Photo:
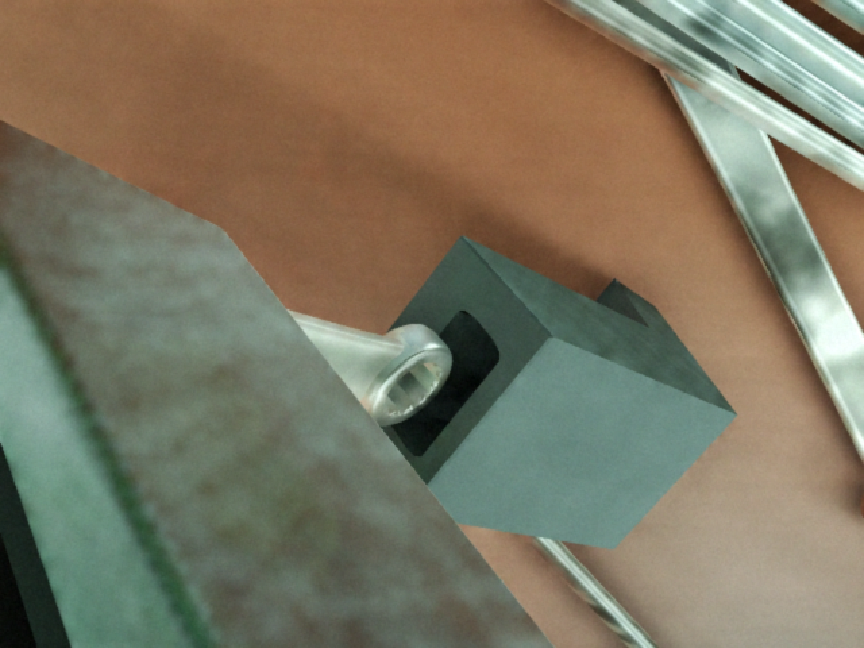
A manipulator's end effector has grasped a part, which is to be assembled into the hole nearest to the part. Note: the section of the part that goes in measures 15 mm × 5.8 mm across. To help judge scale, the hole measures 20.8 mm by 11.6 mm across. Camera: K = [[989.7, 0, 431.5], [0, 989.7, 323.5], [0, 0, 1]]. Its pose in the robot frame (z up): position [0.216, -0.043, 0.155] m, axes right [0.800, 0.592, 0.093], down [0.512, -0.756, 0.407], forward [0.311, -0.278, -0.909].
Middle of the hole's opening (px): (440, 383)
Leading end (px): (427, 382)
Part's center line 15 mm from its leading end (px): (370, 368)
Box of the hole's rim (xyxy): [380, 304, 505, 463]
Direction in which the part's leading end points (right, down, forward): [0.49, 0.17, 0.86]
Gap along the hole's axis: 1.6 mm
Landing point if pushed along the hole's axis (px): (434, 384)
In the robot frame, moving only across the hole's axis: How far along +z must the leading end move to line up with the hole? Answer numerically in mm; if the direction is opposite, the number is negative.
0.6
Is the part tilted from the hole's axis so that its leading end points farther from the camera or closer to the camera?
Farther
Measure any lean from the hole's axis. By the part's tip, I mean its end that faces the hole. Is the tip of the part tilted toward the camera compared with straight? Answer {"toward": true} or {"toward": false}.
{"toward": false}
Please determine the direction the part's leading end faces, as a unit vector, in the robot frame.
[0.74, -0.08, -0.66]
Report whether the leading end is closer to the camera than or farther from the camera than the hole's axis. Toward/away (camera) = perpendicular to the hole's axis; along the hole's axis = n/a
Farther
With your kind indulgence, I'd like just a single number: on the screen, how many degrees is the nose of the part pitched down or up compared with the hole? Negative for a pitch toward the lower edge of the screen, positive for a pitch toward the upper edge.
+2°
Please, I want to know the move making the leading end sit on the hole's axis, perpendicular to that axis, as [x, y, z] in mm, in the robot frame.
[0.3, 0.8, 0.6]
